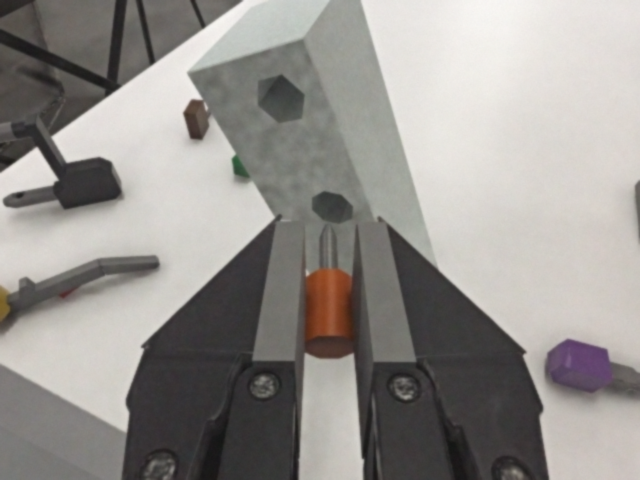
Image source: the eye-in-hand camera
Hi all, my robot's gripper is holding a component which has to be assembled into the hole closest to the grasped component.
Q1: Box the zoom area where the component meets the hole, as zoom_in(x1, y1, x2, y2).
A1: zoom_in(180, 90, 480, 390)
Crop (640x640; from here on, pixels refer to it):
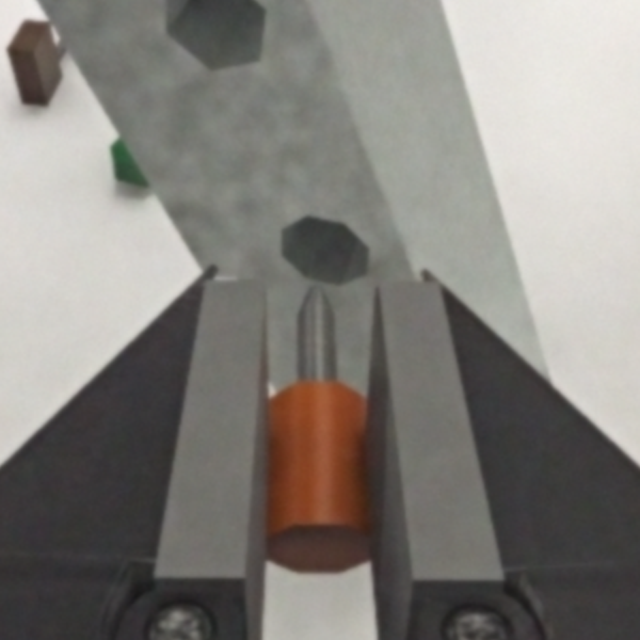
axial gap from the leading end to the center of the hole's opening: 13.2 mm
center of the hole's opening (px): [324, 252]
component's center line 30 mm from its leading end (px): [318, 491]
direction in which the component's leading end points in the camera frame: [0.00, -0.77, 0.64]
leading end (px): [315, 288]
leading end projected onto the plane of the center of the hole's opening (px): [341, 222]
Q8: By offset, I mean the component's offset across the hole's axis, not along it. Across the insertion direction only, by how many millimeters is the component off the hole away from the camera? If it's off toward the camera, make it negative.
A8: -7.2 mm
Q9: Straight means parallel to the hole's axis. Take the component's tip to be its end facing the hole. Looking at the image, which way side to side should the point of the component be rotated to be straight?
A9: Right
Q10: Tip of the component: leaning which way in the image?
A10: Left
